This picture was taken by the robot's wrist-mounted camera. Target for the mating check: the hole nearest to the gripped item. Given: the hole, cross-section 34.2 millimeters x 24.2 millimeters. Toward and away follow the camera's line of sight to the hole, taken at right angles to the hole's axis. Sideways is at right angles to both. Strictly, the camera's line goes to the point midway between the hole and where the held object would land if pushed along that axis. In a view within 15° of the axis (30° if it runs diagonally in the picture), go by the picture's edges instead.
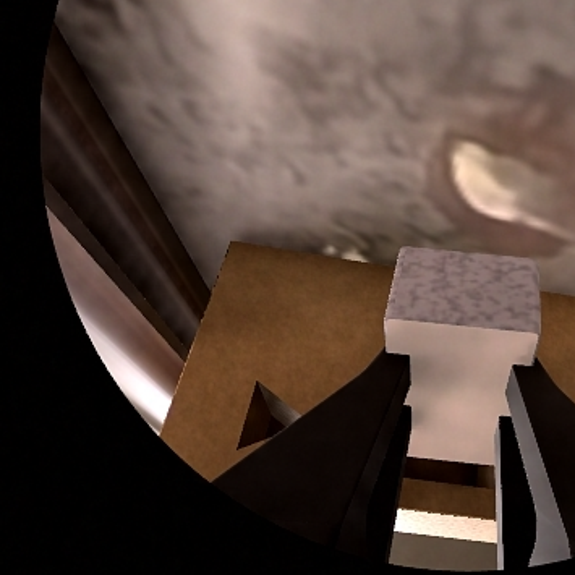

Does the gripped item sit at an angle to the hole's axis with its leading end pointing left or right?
right

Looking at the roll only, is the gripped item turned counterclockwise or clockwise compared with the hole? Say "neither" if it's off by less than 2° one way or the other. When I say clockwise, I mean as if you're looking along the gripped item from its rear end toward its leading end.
neither

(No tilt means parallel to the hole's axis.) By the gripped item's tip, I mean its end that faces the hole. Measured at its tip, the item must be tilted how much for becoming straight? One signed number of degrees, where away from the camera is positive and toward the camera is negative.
+8°

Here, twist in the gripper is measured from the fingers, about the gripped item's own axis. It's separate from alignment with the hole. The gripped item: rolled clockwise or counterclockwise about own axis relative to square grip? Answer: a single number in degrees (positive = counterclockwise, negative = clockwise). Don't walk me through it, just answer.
-1

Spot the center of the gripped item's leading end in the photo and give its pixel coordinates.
[451, 427]

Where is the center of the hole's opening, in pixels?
[444, 440]

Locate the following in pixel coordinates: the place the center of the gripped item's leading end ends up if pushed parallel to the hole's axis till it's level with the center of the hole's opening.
[444, 440]
